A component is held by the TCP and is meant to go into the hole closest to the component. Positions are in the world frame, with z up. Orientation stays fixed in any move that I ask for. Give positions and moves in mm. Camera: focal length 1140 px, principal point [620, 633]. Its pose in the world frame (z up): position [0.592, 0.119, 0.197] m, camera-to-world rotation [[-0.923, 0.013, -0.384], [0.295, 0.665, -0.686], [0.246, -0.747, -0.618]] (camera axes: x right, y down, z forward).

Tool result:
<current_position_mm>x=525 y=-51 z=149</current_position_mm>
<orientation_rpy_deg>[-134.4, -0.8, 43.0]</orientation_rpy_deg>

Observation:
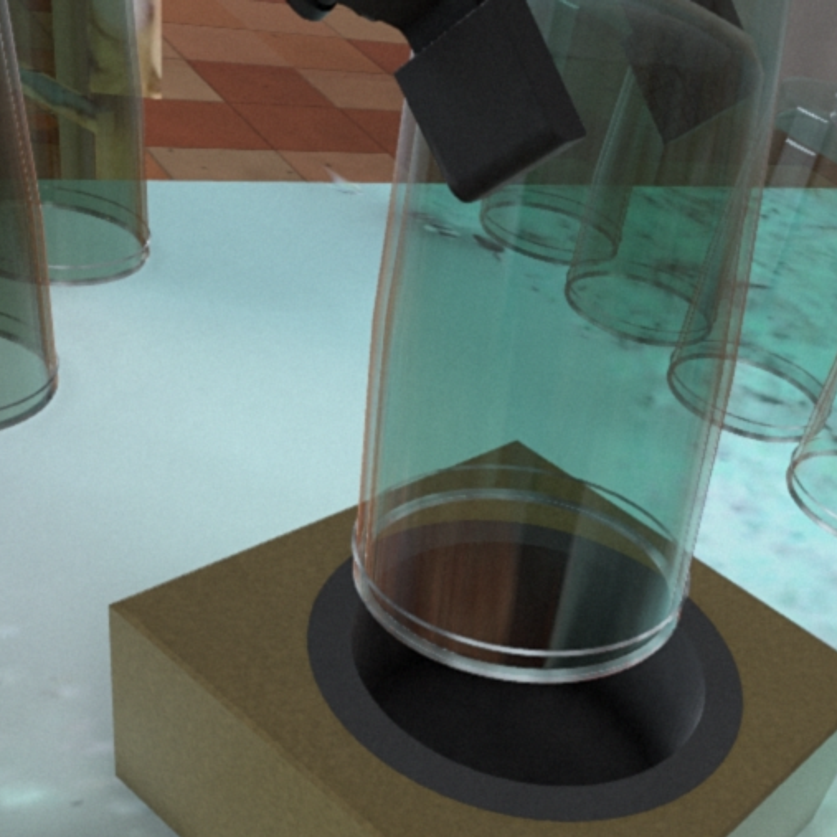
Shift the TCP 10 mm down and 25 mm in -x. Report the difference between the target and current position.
x=-25 y=0 z=-10

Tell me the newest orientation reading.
[-134.4, -0.8, 43.0]
